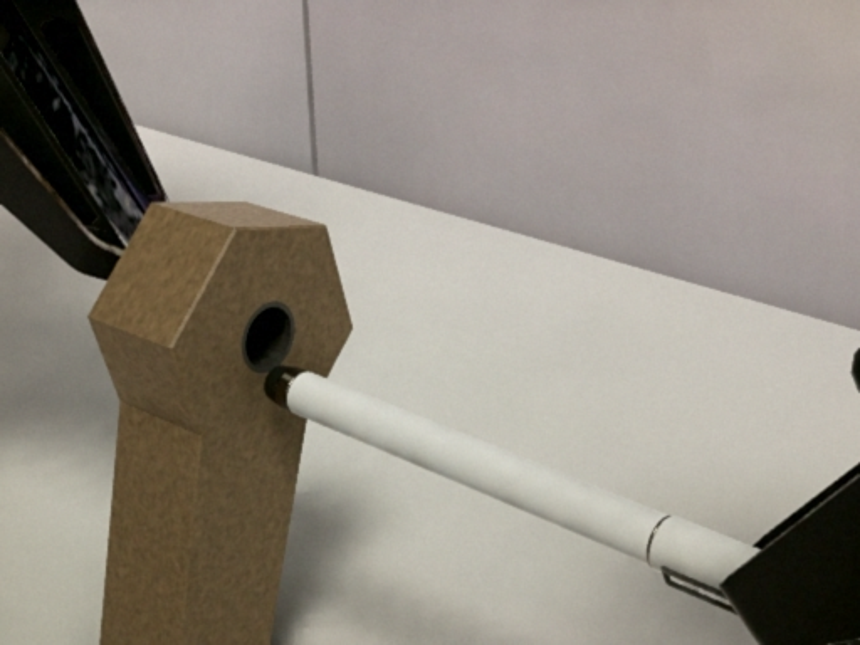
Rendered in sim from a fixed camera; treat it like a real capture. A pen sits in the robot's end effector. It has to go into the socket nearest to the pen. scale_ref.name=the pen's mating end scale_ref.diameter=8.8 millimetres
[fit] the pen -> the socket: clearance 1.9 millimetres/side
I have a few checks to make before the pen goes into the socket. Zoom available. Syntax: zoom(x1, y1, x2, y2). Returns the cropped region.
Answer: zoom(170, 240, 410, 480)
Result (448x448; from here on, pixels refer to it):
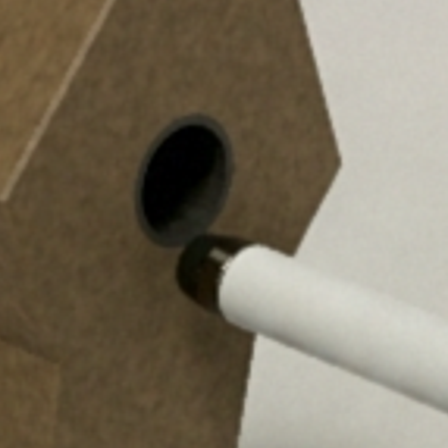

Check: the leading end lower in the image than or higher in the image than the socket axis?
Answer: lower

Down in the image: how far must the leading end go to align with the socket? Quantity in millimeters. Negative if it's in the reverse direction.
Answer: -8

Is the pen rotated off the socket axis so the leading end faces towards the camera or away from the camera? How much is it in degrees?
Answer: 1° away

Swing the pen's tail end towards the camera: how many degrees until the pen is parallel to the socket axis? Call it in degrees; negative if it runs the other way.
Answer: -1

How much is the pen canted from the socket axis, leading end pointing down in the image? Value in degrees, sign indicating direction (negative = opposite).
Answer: -1

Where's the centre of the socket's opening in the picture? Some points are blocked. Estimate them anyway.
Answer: [184, 181]

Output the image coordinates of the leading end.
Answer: [188, 260]

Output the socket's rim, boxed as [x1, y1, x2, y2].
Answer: [141, 123, 226, 238]

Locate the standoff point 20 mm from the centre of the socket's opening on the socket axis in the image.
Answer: [323, 231]

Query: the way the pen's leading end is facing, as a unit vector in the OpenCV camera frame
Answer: [-0.76, -0.27, 0.60]

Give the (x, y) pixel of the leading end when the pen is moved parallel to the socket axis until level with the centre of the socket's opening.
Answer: [165, 251]
